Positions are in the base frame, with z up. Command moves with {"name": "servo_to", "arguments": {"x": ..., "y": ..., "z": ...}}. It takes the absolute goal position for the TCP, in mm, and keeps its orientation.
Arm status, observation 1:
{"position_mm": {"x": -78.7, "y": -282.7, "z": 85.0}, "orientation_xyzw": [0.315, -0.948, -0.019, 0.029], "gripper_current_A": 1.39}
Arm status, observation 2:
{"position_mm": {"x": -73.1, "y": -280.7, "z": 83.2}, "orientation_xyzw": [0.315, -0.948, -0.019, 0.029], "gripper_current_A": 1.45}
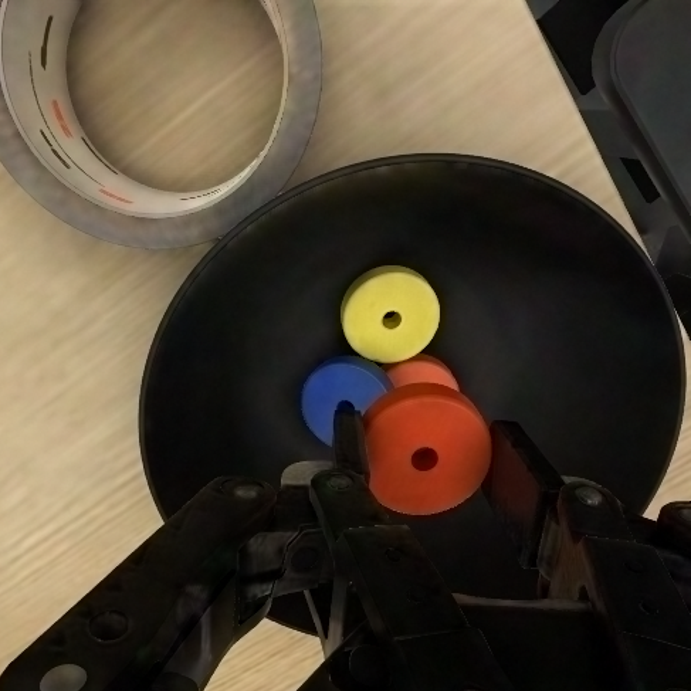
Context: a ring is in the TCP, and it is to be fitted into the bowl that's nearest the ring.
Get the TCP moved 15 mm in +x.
{"name": "servo_to", "arguments": {"x": -58.1, "y": -280.7, "z": 83.2}}

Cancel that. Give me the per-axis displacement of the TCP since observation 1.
{"x": 5.6, "y": 2.0, "z": -1.8}

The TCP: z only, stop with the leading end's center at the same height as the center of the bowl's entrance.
{"name": "servo_to", "arguments": {"x": -73.1, "y": -280.7, "z": 68.5}}
